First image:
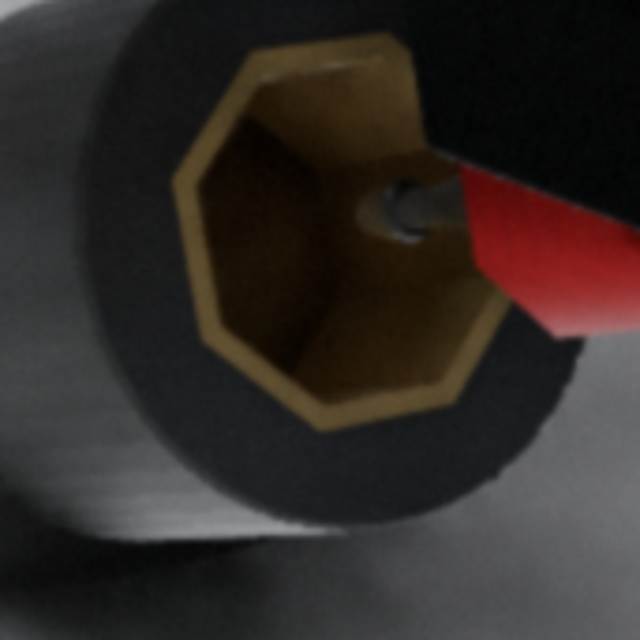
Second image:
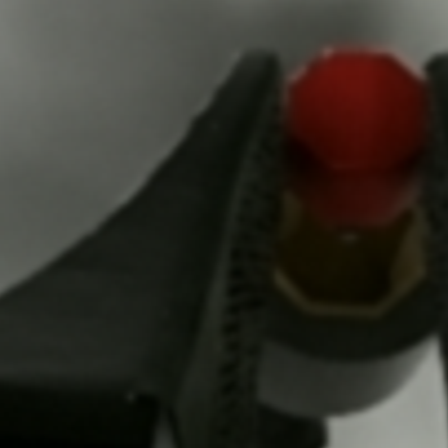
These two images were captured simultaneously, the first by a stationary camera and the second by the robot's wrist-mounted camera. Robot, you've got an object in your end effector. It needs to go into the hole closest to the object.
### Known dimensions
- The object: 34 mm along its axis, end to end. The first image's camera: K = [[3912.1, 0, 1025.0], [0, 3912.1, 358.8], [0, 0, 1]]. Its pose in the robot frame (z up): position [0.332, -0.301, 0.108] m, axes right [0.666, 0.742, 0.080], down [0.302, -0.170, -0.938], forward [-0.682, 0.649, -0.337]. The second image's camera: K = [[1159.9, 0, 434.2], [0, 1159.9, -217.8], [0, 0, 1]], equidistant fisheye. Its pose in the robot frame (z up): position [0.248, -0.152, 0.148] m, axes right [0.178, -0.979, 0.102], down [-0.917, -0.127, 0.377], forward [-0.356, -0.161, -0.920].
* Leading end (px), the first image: (366, 216)
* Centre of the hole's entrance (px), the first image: (354, 230)
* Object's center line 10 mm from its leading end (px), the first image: (466, 201)
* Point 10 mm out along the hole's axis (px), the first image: (440, 217)
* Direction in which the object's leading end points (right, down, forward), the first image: [-0.72, 0.06, 0.69]
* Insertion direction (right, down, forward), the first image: [-0.65, 0.05, 0.76]
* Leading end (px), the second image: (348, 234)
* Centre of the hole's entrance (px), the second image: (342, 236)
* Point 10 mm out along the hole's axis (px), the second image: (353, 206)
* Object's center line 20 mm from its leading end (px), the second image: (355, 166)
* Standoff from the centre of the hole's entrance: 2.4 mm
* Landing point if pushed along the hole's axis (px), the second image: (345, 241)
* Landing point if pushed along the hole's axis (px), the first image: (346, 219)

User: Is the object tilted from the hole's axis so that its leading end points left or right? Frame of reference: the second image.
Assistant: Right

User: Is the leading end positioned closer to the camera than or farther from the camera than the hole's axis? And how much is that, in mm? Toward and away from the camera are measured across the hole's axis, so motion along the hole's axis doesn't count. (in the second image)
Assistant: 0.6 mm closer
